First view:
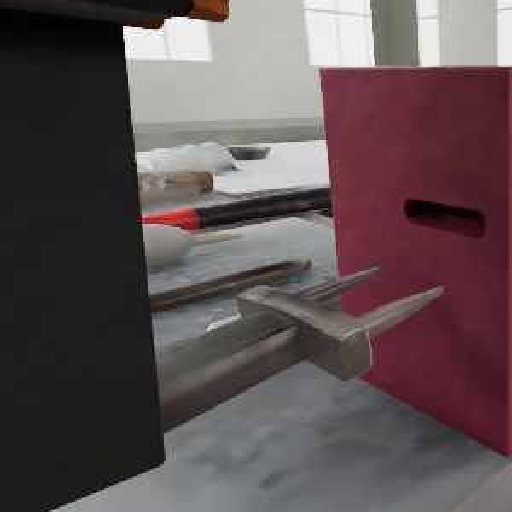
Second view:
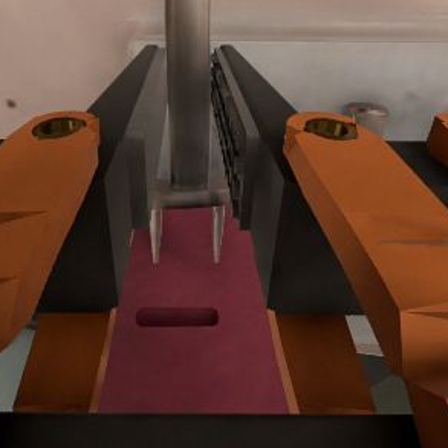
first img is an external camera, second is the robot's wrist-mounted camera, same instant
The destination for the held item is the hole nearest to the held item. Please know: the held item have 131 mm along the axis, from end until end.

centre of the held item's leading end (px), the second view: (186, 261)
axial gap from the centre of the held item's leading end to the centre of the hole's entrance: 9.6 mm
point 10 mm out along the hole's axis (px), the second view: (177, 296)
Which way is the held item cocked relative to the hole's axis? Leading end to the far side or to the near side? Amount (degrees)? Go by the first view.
2° to the near side
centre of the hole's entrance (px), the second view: (177, 317)
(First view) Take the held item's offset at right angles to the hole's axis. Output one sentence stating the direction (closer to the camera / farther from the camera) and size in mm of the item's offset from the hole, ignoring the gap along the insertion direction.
The item is 8.6 mm farther from the camera.
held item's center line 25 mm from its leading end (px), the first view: (325, 319)
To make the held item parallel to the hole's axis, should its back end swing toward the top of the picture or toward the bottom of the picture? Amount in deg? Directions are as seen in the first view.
7° up
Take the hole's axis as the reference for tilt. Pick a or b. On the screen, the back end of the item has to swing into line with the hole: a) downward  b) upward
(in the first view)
b
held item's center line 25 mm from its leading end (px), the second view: (185, 205)
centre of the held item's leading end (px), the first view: (409, 278)
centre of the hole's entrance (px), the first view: (442, 216)
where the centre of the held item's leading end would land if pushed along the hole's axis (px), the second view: (185, 280)
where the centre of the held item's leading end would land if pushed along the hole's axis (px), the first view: (436, 269)
